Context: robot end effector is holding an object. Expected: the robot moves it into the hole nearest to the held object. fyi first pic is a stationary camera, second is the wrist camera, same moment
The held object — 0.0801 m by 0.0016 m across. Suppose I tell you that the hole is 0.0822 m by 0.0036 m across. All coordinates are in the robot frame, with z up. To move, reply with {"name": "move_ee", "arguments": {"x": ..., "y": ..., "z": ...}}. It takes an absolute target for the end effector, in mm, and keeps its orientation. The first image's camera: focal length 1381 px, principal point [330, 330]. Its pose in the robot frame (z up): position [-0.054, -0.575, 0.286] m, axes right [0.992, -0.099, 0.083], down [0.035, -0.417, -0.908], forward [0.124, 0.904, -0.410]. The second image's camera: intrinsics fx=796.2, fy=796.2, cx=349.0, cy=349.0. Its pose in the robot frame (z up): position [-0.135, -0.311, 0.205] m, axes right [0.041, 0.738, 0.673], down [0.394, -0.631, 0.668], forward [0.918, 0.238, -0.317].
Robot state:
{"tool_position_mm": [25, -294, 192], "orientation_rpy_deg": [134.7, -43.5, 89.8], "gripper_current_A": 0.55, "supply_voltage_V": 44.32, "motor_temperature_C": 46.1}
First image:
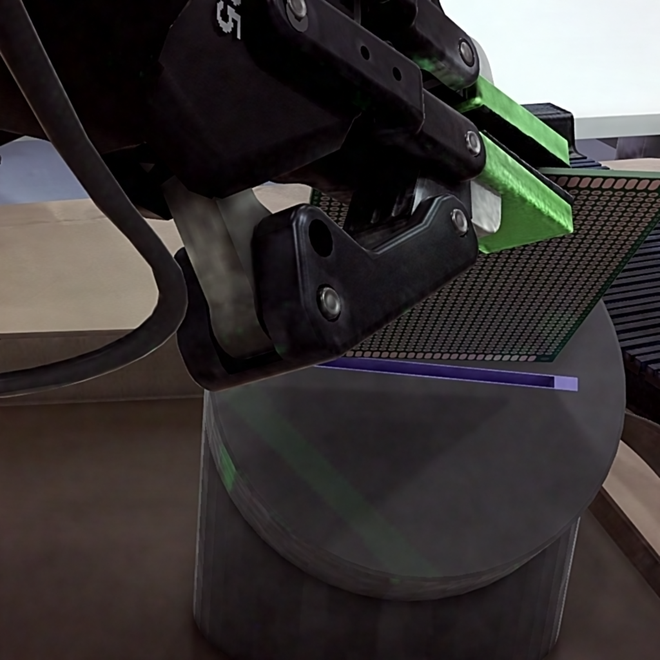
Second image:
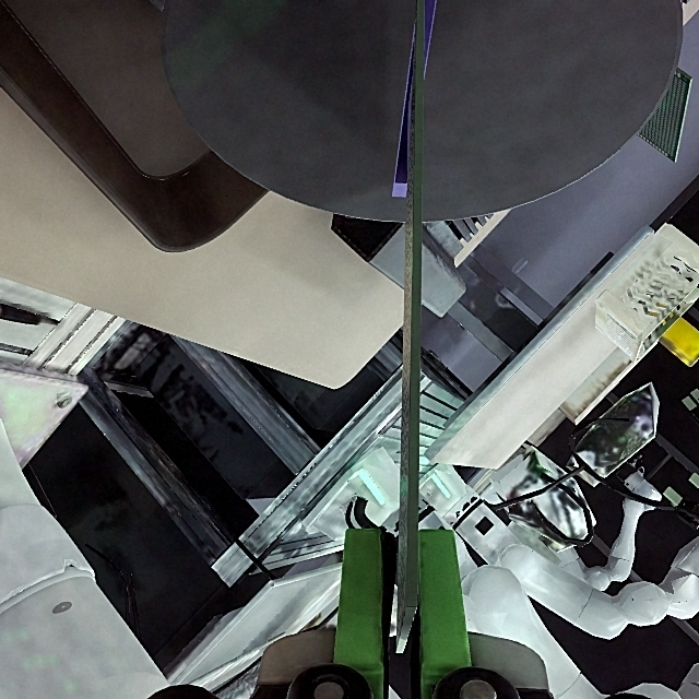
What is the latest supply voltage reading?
44.32 V
